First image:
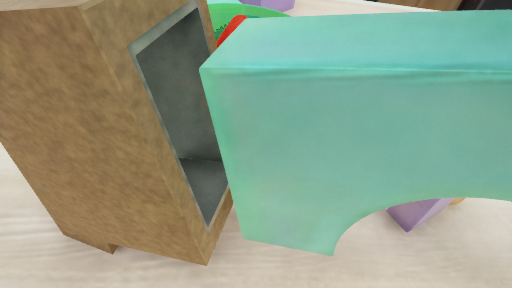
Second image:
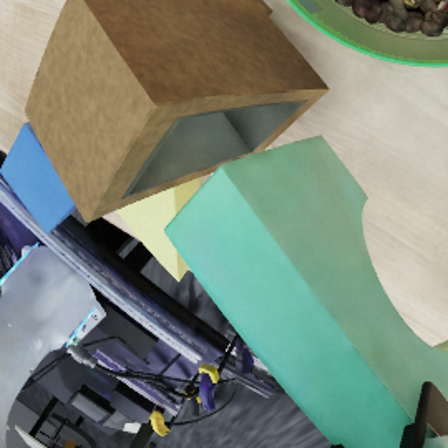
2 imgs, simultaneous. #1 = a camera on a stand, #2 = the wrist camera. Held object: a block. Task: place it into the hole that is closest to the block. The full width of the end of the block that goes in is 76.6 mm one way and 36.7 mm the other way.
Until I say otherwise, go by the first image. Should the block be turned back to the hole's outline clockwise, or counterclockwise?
counterclockwise
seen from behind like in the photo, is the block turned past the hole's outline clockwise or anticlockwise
clockwise
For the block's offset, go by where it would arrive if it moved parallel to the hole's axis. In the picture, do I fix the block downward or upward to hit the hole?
Fix it upward in the picture.
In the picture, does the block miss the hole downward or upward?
It misses downward in the picture.
